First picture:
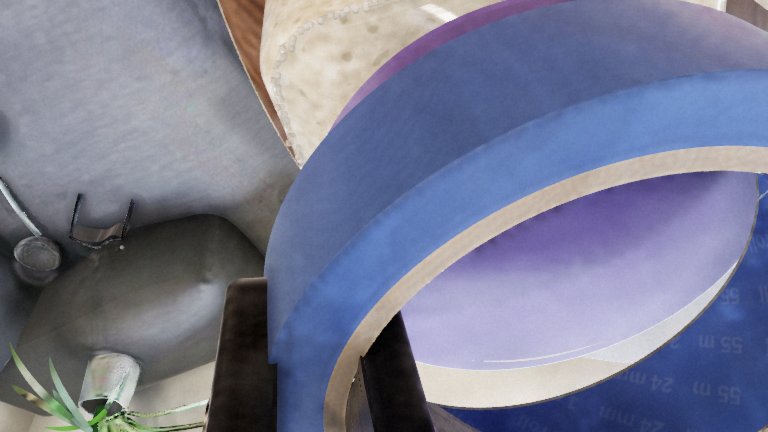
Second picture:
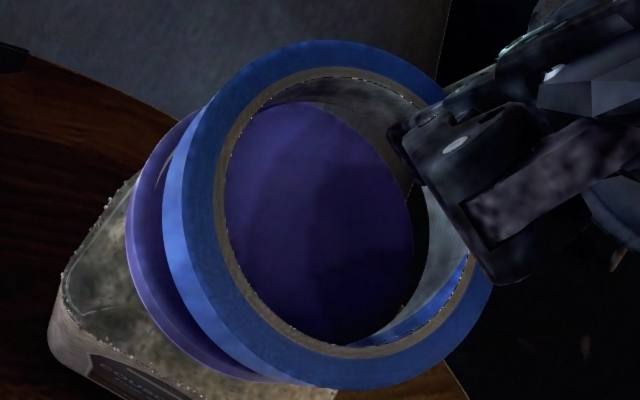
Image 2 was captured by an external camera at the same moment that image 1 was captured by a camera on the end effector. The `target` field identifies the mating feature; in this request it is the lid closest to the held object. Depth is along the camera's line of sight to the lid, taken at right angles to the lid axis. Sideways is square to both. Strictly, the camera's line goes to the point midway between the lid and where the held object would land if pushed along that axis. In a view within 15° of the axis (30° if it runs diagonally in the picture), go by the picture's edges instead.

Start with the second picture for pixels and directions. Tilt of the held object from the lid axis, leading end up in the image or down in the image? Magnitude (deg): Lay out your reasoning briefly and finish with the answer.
Leading end at (322, 221)
20 mm back along its center line: (350, 210)
If it were straight, that would be at (347, 201)
The difference has a component of 8.6 px down in the image
At about 3.35 px/mm, that's 8.6 / 3.35 = 2.6 mm
Its back end leans asin(2.6 / 20) = 7° that way, so its leading end points up in the image
Final answer: Up, 7°
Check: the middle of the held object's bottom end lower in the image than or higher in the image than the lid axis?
Lower
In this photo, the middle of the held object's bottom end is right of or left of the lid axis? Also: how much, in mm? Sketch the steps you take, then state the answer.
Leading end at (322, 221), lid at (284, 226)
Gap along the axis ≈ 12.0 mm
Pushed straight on, it lands at (308, 232)
Its miss has a component of 24.6 px right
Scale that way ≈ 2.99 px/mm
Offset = 24.6 / 2.99 = 8.2 mm
Final answer: Right, 8.2 mm
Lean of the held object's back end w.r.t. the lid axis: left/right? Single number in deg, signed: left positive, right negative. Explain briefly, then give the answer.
Leading end at (322, 221)
20 mm back along its center line: (350, 210)
If it were straight, that would be at (347, 201)
The difference has a component of 3.1 px right
At about 3.29 px/mm, that's 3.1 / 3.29 = 0.9 mm
Its back end leans asin(0.9 / 20) = 3° that way, so its leading end points left
Final answer: -3
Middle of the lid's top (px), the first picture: (543, 253)
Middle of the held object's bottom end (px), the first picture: (545, 279)
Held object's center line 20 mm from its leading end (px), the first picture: (595, 371)
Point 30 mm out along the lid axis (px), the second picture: (317, 196)
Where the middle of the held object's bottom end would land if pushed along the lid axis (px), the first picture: (527, 230)
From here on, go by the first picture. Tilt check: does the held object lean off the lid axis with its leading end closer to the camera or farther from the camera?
Farther
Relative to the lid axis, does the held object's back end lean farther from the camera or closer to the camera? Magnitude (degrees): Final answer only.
Closer, 5°
